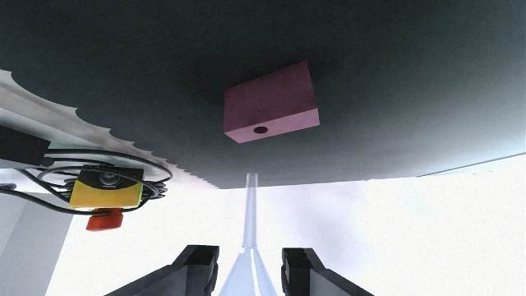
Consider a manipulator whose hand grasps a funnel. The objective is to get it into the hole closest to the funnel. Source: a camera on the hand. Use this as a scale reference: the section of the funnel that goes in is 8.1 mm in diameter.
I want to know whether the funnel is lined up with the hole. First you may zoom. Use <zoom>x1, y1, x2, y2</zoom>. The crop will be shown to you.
<zoom>140, 80, 310, 250</zoom>
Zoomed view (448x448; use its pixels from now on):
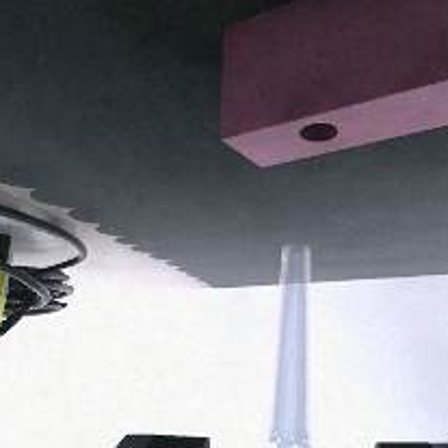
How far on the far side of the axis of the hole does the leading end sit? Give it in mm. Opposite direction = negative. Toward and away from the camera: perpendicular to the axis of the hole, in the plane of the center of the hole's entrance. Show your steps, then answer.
Leading end at (296, 248), hole at (318, 132)
Gap along the axis ≈ 31.7 mm
Pushed straight in, it lands at (292, 124)
Its miss has a component of 9.6 px nearer to the camera
Scale that way ≈ 1.89 px/mm
Offset = 9.6 / 1.89 = 5.1 mm
So: -5.1
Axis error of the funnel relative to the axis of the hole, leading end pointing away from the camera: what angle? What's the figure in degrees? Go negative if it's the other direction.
10
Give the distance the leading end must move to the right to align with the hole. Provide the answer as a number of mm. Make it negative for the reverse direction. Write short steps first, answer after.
Leading end at (296, 248), hole at (318, 132)
Gap along the axis ≈ 31.7 mm
Pushed straight in, it lands at (292, 124)
Its miss has a component of 26.2 px to the left
Scale that way ≈ 3.87 px/mm
Offset = 26.2 / 3.87 = 6.8 mm
So: 6.8
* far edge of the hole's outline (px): (318, 141)
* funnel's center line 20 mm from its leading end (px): (293, 343)
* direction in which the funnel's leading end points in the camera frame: [0.00, -0.85, 0.53]
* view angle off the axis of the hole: 62 degrees
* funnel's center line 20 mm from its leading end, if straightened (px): (299, 344)
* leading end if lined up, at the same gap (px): (326, 251)
